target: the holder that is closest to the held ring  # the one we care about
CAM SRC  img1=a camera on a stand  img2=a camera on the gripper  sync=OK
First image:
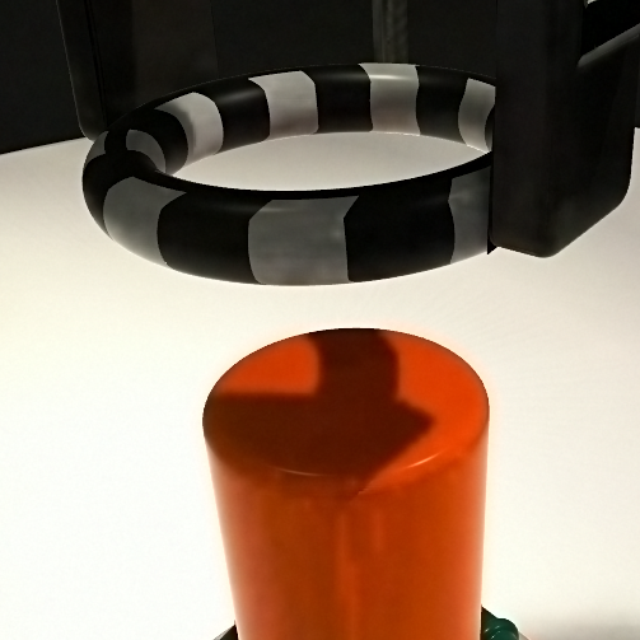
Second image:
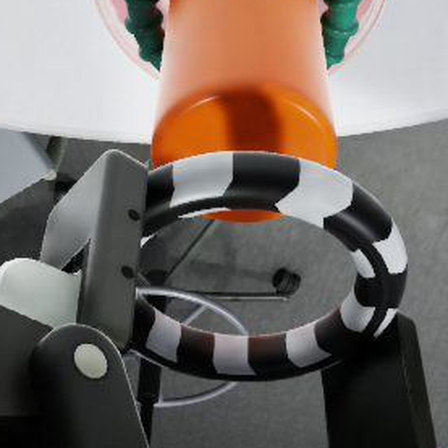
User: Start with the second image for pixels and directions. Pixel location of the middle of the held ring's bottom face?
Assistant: [243, 258]

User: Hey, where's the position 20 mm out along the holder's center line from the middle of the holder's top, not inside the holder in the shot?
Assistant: [244, 234]

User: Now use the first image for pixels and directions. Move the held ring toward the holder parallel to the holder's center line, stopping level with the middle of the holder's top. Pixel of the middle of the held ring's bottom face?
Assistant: [343, 380]

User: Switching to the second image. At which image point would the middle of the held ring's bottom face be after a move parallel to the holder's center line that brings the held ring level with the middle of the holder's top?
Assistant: [243, 157]

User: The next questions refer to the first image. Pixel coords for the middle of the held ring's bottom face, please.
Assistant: [331, 194]

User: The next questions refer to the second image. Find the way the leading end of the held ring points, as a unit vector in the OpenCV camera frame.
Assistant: [0.01, -0.76, 0.65]

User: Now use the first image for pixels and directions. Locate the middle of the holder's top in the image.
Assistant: [344, 388]

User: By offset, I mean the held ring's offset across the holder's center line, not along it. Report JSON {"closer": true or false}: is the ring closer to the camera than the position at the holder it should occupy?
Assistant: {"closer": false}

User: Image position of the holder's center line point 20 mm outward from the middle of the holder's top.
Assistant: [336, 259]

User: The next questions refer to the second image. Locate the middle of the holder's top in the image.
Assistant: [243, 165]

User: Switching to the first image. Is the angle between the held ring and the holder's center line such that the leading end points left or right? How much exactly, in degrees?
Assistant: right, 0.6°

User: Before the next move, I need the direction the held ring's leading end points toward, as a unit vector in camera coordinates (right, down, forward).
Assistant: [0.04, 0.87, 0.49]

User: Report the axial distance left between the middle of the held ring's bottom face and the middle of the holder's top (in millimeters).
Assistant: 28.2 mm

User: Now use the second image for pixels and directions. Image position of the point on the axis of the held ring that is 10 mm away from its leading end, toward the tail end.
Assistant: [243, 299]

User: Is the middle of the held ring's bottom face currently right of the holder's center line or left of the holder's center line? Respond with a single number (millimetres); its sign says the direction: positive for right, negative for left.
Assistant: -0.1
